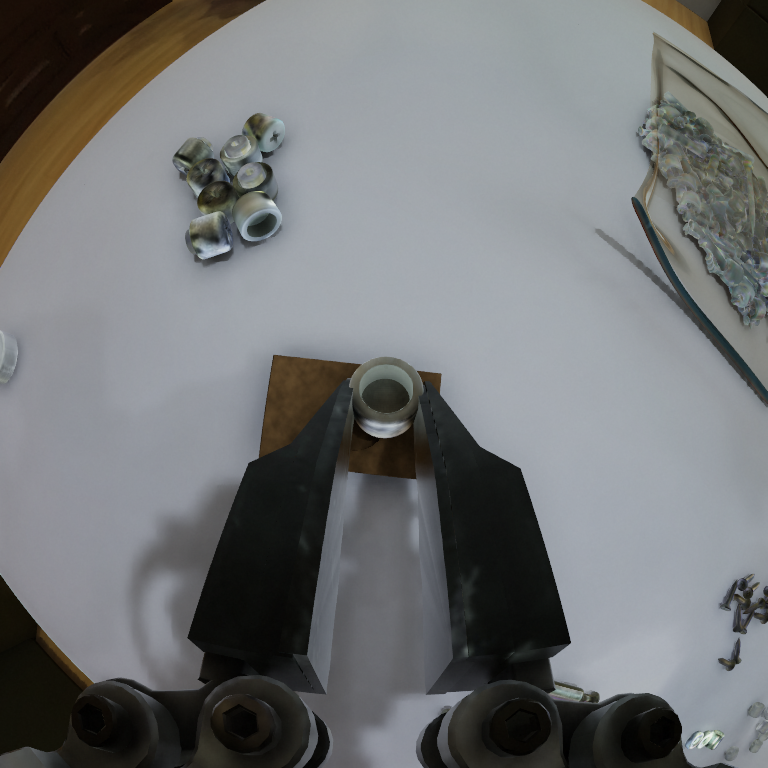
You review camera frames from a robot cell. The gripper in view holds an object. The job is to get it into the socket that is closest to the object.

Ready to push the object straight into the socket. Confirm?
No. Tilt the object's tail end 17.2° toward the bottom of the picture, pivoting on its leading end. Shift the object 7 mm to the left and 1 mm toward the bottom of the picture. Then push it straight in.

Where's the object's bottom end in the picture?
(384, 409)

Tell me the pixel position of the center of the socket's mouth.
(354, 417)

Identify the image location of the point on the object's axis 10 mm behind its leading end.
(386, 391)

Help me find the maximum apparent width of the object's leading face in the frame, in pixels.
63 px

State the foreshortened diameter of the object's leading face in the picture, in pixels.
58 px

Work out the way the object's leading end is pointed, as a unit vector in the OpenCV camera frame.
[-0.03, 0.44, 0.90]

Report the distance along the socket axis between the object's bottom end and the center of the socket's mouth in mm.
Hard to tell when looking along the axis: roughly 2 to 13 mm. A look from the side would help.

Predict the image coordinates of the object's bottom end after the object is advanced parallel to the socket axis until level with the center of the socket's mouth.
(384, 412)

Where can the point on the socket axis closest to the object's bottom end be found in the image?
(352, 416)

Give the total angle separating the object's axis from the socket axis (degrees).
17.2°
